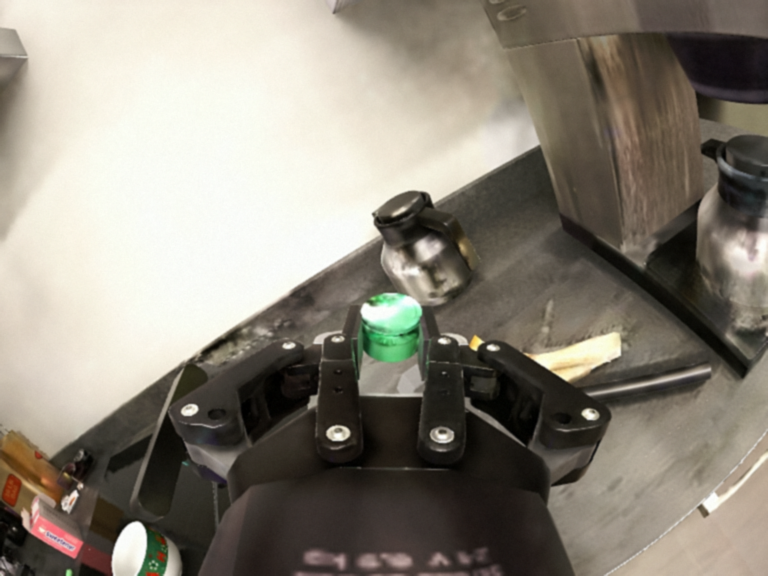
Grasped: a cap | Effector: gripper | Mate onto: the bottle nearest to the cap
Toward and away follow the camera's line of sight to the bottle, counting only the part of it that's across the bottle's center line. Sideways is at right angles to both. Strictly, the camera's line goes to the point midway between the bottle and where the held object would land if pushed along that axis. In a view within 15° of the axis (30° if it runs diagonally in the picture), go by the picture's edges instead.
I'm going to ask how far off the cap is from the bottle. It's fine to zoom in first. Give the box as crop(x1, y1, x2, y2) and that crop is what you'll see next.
crop(320, 260, 460, 400)
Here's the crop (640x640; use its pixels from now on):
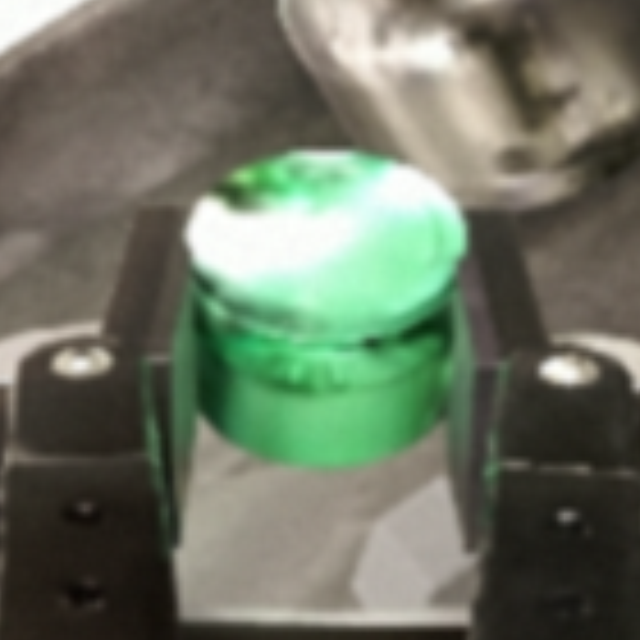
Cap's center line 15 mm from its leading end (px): [323, 268]
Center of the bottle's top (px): [443, 554]
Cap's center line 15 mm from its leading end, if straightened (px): [259, 280]
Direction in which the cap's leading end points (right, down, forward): [0.01, 0.82, 0.57]
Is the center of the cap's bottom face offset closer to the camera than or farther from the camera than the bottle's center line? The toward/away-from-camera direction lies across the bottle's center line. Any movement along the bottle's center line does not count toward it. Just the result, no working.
Farther
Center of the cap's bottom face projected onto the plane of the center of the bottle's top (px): [436, 527]
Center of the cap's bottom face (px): [323, 370]
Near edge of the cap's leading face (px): [377, 463]
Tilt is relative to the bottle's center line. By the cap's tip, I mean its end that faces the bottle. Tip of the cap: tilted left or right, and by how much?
Left by 25°
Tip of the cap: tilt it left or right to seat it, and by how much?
Right by 25°
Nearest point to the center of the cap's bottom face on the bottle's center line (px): [329, 397]
